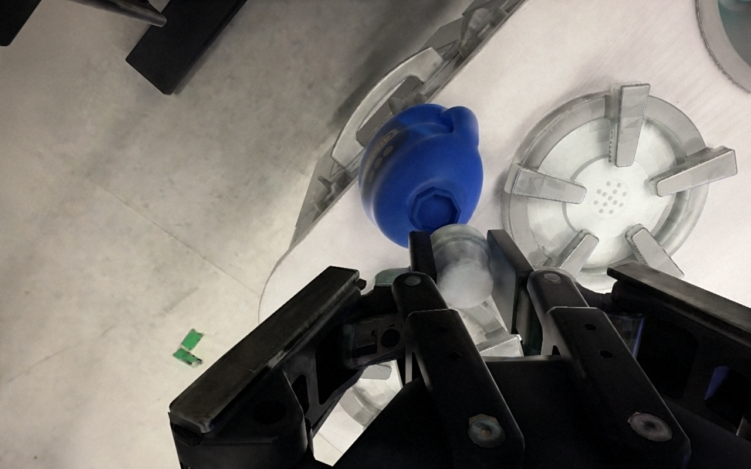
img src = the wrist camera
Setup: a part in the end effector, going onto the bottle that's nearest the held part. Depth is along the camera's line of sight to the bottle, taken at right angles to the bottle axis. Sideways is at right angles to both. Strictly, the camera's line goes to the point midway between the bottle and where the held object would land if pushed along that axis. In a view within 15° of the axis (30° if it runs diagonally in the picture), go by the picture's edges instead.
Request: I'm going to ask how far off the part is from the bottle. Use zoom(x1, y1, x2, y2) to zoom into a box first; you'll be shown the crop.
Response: zoom(390, 170, 530, 310)
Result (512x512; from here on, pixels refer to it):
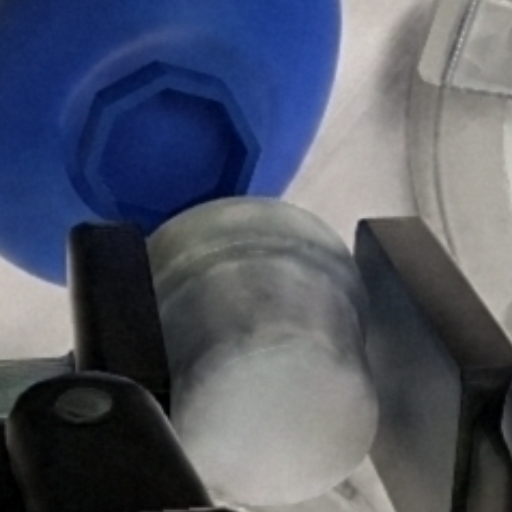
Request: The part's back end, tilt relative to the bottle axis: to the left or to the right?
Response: left
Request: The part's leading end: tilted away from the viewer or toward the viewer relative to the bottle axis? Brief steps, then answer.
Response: Leading end at [238, 298]
20 mm back along its center line: [271, 405]
If it were straight, that would be at [285, 378]
The difference has a component of 17.3 px away from the viewer
At about 9.55 px/mm, that's 17.3 / 9.55 = 1.8 mm
Its back end leans asin(1.8 / 20) = 5° that way, so its leading end points toward the viewer
Answer: toward
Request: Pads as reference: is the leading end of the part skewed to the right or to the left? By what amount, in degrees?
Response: 1 deg left
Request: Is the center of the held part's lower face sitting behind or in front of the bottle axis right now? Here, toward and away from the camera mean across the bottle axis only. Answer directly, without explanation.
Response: behind
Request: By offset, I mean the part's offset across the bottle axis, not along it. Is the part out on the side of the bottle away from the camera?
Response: Yes
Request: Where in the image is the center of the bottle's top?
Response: [172, 161]
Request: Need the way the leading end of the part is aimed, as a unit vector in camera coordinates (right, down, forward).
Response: [0.00, -0.47, 0.88]
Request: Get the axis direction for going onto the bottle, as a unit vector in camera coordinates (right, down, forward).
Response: [-0.06, -0.34, 0.94]
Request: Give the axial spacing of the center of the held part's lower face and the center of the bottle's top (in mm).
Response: 14.4
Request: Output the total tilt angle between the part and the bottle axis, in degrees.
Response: 9
